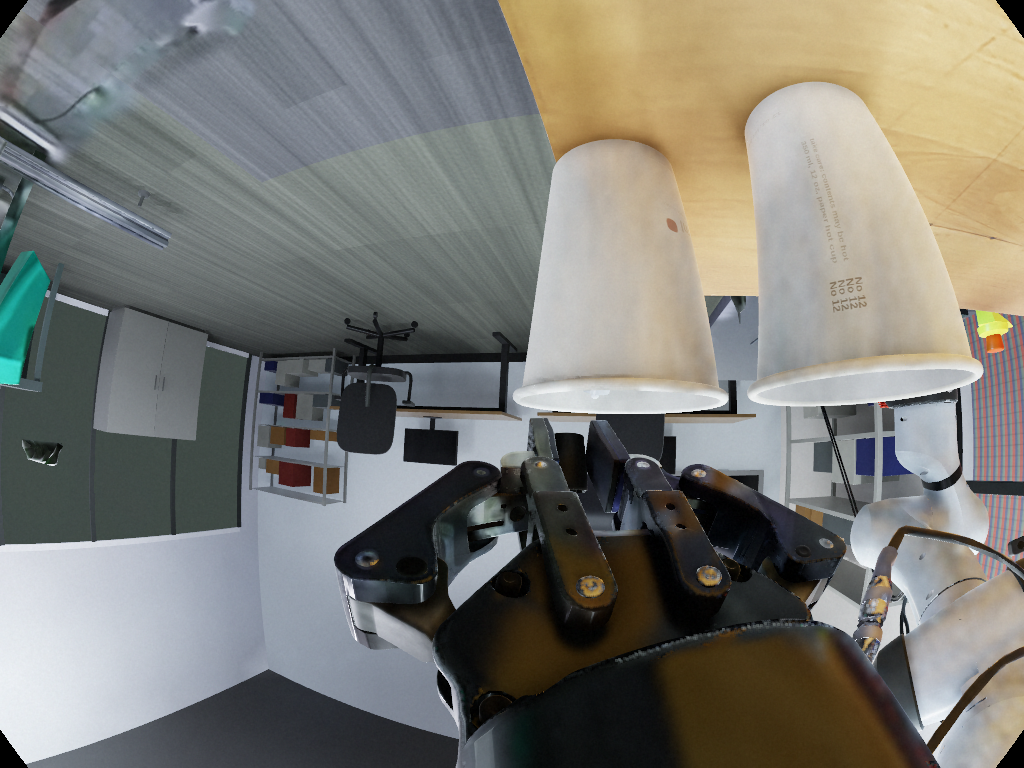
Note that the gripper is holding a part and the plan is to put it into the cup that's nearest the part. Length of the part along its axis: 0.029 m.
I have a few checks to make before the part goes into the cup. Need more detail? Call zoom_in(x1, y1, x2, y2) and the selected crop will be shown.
zoom_in(330, 180, 840, 690)
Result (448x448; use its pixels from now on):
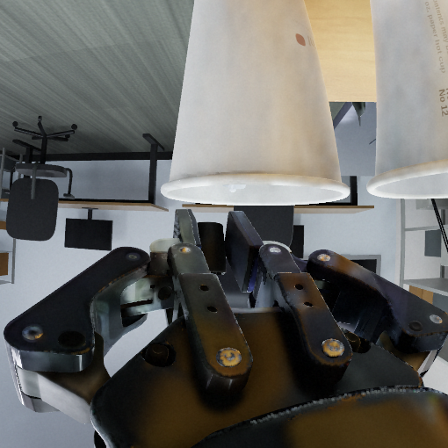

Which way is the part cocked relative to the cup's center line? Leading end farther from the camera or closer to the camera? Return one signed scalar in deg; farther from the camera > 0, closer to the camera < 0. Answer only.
11.5

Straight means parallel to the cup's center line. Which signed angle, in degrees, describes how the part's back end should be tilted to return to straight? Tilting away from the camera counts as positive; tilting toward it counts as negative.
+11.5°

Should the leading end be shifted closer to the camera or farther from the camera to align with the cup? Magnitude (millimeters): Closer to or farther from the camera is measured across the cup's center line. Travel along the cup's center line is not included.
Can't tell exactly from this view: somewhere between 14 mm closer and 2 mm farther. A closer look or another angle would help.

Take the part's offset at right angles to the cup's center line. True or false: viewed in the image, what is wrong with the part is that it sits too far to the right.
False

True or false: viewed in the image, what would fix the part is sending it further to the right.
True

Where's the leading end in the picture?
(206, 225)

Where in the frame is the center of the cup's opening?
(255, 197)

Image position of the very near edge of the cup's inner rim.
(263, 184)

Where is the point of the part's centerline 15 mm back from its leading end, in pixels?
(206, 256)

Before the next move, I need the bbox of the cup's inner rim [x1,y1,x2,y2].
[167, 184, 342, 205]

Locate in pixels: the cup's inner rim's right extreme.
(341, 198)

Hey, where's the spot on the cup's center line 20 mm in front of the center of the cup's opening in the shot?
(254, 240)

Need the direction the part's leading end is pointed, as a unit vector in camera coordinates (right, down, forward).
[0.03, -0.94, 0.35]

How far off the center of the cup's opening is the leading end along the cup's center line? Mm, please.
13 mm
